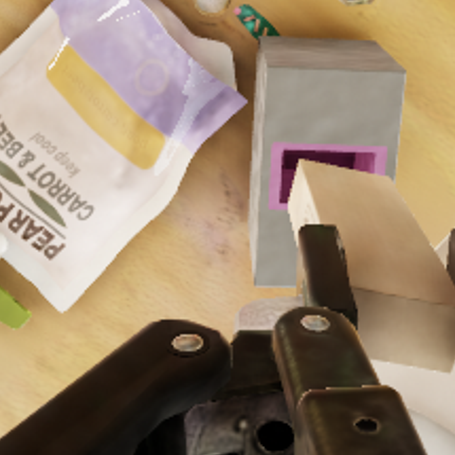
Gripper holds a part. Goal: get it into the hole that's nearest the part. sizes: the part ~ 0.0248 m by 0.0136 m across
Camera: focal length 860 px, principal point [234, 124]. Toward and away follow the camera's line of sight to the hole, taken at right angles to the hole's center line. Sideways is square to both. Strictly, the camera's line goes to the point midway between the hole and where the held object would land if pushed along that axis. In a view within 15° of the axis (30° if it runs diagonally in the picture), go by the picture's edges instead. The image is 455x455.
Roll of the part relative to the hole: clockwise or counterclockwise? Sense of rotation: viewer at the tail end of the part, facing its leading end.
Clockwise
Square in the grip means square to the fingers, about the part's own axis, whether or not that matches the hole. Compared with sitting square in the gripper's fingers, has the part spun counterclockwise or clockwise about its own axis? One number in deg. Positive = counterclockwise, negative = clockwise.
-11
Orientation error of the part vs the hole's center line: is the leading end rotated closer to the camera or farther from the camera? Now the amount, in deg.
0°
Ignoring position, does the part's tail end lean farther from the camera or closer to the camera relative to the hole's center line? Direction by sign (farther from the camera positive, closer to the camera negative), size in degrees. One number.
0
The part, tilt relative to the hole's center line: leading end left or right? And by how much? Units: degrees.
0°
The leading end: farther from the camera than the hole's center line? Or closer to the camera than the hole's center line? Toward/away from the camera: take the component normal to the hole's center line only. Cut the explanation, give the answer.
Closer
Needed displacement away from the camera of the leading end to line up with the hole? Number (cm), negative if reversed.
1.04
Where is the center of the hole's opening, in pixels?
[327, 178]
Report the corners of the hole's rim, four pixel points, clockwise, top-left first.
[282, 149], [376, 152], [371, 206], [279, 203]
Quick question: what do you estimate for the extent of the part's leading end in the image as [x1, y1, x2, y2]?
[287, 158, 390, 224]
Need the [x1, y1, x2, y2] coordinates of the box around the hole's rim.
[279, 149, 376, 206]
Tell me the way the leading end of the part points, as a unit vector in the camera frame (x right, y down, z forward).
[-0.02, -0.26, 0.96]
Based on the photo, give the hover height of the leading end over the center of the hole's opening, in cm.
4.03 cm
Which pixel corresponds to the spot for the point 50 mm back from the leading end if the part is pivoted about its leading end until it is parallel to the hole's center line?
[372, 273]
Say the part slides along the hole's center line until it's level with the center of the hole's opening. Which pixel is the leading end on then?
[320, 147]
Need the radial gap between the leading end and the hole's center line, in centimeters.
1.05 cm
